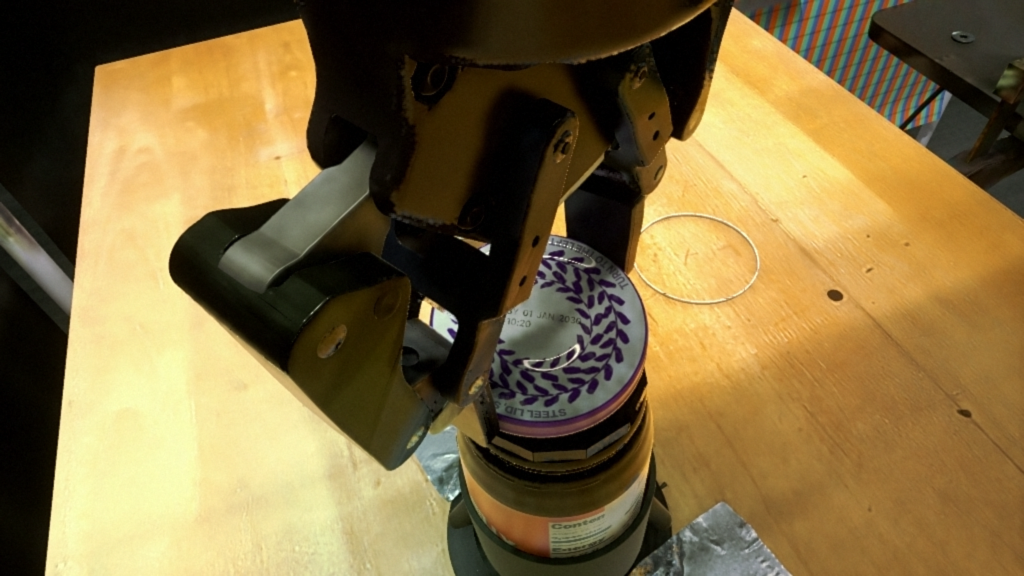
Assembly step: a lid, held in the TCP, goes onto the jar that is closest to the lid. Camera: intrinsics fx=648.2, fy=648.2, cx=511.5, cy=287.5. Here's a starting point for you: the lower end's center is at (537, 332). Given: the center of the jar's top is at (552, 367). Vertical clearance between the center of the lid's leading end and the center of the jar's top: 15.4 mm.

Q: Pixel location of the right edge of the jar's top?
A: (646, 364)
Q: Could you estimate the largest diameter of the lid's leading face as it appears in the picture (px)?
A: 218
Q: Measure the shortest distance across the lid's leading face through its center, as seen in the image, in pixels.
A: 193
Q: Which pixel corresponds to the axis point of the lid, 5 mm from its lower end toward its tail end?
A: (538, 324)
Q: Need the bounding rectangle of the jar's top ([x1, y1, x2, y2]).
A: [460, 296, 647, 452]
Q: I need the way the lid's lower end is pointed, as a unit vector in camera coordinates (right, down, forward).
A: [-0.01, 0.53, 0.85]
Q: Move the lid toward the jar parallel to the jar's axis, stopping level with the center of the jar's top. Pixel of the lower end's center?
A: (539, 361)
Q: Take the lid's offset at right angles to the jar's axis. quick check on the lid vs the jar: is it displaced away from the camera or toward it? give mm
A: away from the camera, 3 mm
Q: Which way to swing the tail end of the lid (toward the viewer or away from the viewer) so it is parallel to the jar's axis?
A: Away
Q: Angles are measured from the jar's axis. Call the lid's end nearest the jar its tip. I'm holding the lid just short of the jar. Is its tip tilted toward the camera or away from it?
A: Away from the camera.
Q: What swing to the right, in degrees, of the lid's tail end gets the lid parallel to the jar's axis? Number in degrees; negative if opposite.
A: -4
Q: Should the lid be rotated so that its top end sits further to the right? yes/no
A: no
